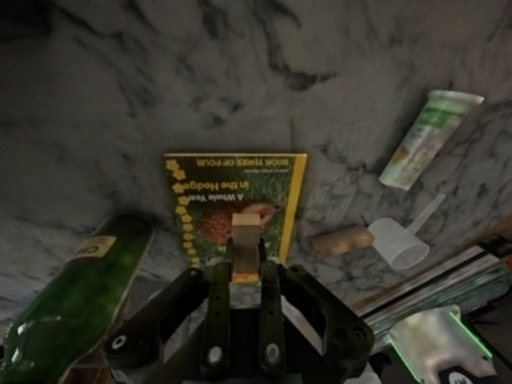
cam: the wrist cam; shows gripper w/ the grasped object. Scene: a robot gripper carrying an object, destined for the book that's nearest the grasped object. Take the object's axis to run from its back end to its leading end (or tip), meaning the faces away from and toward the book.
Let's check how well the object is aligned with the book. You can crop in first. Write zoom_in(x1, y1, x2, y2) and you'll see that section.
zoom_in(90, 10, 400, 320)
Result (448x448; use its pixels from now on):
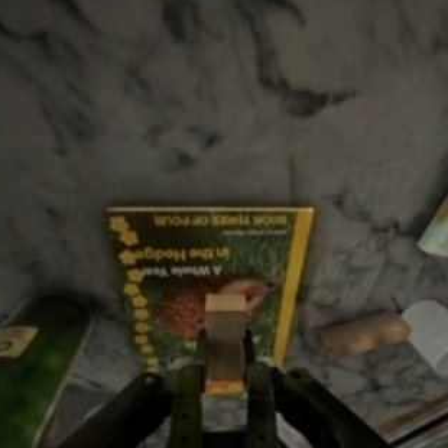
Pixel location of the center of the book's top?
(216, 324)
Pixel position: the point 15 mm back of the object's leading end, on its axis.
(226, 350)
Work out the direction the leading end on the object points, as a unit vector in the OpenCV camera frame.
[-0.04, -0.54, 0.84]
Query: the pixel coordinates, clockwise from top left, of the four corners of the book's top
(103, 210), (315, 211), (277, 387), (149, 401)
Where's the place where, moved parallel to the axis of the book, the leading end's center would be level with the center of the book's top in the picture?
(224, 313)
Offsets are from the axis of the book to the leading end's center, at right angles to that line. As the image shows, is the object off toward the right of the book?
Yes
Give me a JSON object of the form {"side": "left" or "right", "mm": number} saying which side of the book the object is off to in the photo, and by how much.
{"side": "right", "mm": 7.1}
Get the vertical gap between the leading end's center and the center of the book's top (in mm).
20.3 mm
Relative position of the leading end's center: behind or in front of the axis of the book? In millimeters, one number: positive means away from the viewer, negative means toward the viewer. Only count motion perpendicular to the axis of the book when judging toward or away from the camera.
-10.7
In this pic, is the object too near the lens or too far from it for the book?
Too near
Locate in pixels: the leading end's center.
(226, 332)
